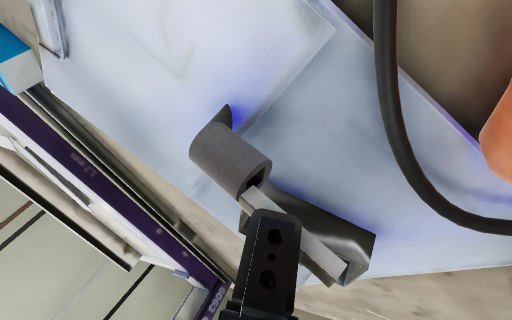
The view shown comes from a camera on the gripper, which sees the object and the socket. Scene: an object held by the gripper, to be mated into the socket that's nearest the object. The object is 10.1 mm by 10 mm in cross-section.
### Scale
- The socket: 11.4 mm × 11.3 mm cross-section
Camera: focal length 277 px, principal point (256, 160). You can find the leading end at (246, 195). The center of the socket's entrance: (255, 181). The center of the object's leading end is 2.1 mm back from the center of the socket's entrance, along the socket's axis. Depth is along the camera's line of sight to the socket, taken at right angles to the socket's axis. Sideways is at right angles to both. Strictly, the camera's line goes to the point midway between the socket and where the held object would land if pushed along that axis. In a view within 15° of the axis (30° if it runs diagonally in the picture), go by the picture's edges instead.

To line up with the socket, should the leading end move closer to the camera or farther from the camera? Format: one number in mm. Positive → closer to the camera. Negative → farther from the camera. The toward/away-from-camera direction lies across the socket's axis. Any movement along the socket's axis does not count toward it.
-3

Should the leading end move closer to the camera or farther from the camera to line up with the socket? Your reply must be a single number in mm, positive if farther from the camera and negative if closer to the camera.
+3
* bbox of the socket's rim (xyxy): [246, 168, 263, 194]

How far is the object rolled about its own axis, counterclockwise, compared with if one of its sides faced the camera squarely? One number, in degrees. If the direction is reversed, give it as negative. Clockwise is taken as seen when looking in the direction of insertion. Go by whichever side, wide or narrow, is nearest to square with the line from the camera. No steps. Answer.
-24
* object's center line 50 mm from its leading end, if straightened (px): (330, 268)
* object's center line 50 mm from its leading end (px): (329, 269)
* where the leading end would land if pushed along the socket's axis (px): (243, 193)
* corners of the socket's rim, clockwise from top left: (247, 182), (263, 168), (261, 181), (246, 194)
